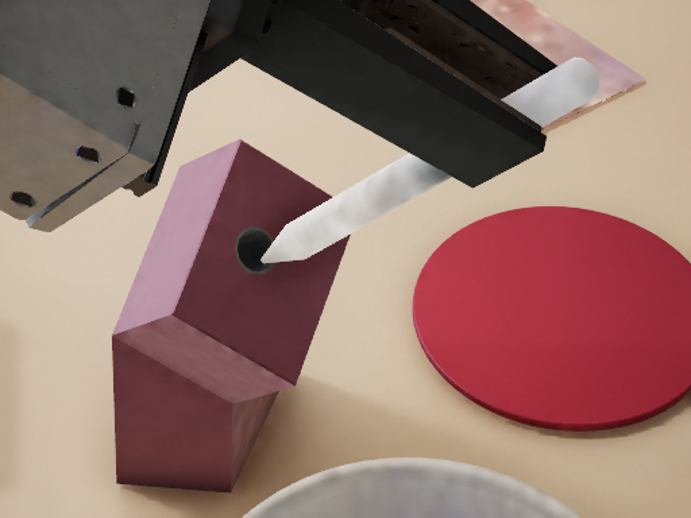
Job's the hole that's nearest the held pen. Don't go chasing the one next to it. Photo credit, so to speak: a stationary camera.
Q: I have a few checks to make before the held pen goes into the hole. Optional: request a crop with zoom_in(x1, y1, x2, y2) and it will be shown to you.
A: zoom_in(180, 190, 320, 330)
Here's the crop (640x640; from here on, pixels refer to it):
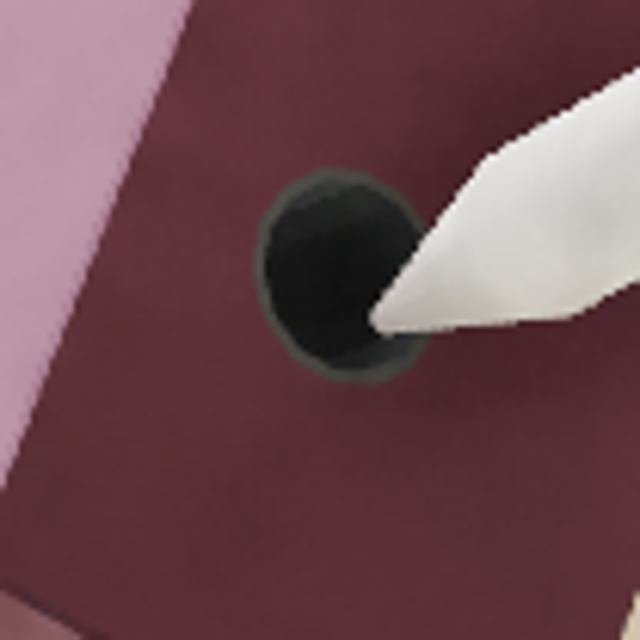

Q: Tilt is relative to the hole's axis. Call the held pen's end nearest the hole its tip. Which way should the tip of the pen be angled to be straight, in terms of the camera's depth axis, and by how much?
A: Away from the camera, 5°

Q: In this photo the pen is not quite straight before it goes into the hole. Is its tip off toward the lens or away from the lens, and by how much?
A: Toward the lens, 5°
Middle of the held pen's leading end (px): [378, 323]
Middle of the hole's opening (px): [348, 276]
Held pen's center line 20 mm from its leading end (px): [571, 212]
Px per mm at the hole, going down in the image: 17.4
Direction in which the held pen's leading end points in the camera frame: [-0.57, 0.31, 0.76]
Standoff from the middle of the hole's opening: 0.9 mm
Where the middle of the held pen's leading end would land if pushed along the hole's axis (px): [370, 326]
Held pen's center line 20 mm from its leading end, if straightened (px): [562, 255]
